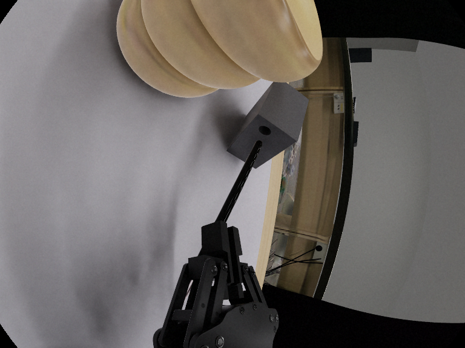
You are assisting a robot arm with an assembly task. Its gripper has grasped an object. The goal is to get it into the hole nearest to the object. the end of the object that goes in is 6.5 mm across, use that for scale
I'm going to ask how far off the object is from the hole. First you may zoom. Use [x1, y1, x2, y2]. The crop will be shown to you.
[210, 90, 310, 190]
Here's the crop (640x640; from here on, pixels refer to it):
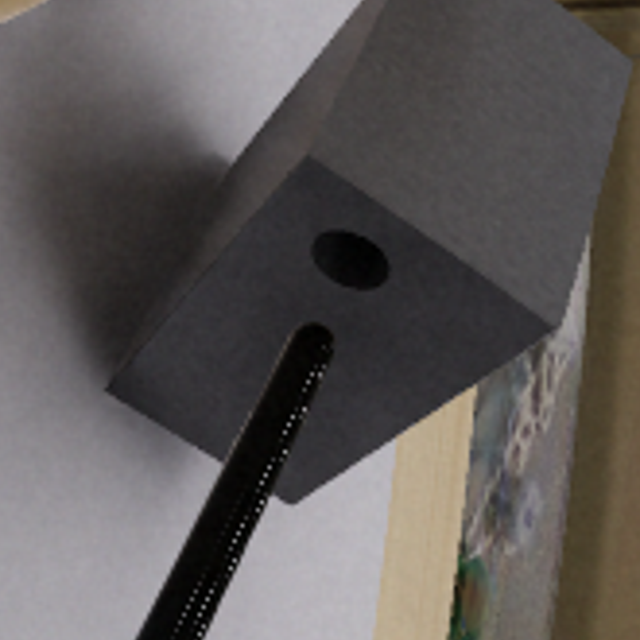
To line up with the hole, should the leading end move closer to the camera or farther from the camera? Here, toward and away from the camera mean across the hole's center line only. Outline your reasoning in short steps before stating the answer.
Leading end at [321, 326], hole at [350, 260]
Gap along the axis ≈ 5.9 mm
Pushed straight in, it lands at [337, 291]
Its miss has a component of 33.0 px farther from the camera
Scale that way ≈ 5.28 px/mm
Offset = 33.0 / 5.28 = 6.2 mm
=> Closer
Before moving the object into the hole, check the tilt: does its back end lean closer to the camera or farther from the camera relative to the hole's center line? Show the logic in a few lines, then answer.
Leading end at [321, 326]
30 mm back along its center line: [216, 545]
If it were straight, that would be at [225, 534]
The difference has a component of 17.0 px farther from the camera
At about 4.02 px/mm, that's 17.0 / 4.02 = 4.2 mm
Its back end leans asin(4.2 / 30) = 8° that way, so its leading end points closer to the camera
=> Farther
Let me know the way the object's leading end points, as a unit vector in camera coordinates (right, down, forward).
[0.43, -0.86, 0.27]
